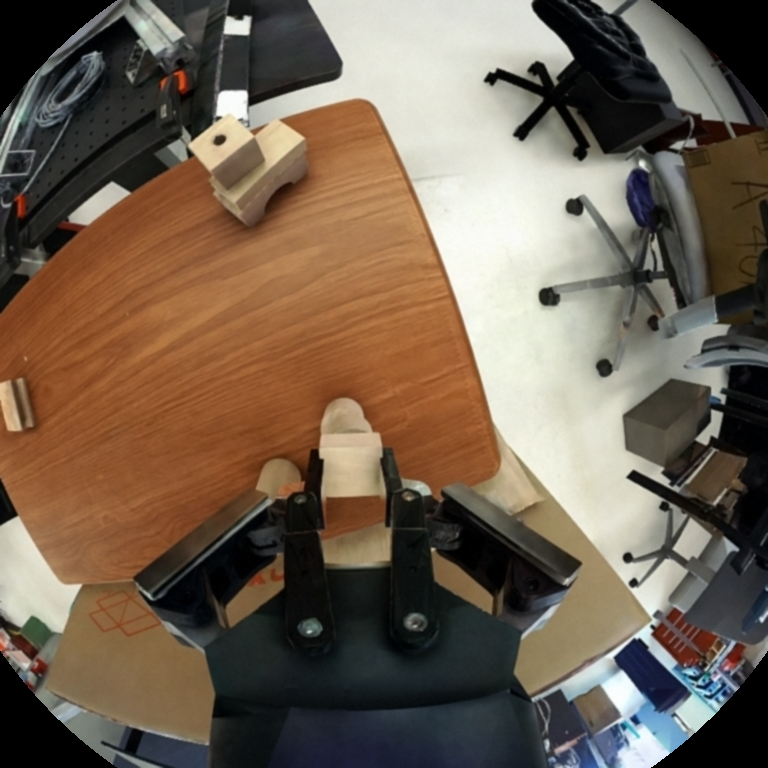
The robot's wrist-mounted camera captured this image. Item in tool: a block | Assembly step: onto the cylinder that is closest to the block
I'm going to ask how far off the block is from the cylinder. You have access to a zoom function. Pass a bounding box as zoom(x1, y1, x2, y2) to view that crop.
zoom(300, 390, 400, 490)
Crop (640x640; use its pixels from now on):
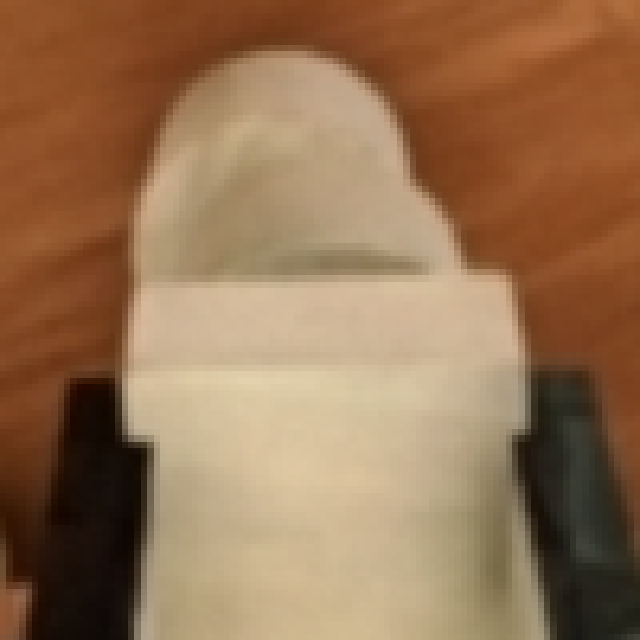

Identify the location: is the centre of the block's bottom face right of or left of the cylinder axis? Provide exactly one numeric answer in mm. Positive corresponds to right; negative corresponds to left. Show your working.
Leading end at (329, 433), cylinder at (326, 400)
Gap along the axis ≈ 7.5 mm
Pushed straight on, it lands at (327, 400)
Its miss has a component of 1.3 px right
Scale that way ≈ 11.78 px/mm
Offset = 1.3 / 11.78 = 0.1 mm
Answer: 0.1

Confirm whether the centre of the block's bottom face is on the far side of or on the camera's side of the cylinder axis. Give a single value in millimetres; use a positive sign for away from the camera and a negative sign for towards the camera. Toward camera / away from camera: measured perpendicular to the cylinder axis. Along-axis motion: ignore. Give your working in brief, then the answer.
Leading end at (329, 433), cylinder at (326, 400)
Gap along the axis ≈ 7.5 mm
Pushed straight on, it lands at (327, 400)
Its miss has a component of 0.5 px towards the camera
Scale that way ≈ 10.93 px/mm
Offset = 0.5 / 10.93 = 0.0 mm
Answer: 0.0

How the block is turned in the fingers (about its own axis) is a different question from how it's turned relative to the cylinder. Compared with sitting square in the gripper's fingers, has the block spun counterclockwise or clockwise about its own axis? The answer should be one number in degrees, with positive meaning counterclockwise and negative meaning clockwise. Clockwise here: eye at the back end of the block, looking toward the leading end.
2

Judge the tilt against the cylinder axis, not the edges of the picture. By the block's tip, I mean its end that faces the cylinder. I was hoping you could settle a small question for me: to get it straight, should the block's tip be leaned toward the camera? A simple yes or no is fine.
No

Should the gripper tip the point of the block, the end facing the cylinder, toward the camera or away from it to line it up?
Away from it
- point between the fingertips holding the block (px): (331, 474)
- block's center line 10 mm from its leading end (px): (331, 500)
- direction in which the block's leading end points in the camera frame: [-0.11, -0.31, 0.94]
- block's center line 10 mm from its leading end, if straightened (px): (331, 481)
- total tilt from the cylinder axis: 9 degrees
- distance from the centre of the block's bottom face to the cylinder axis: 0.1 mm
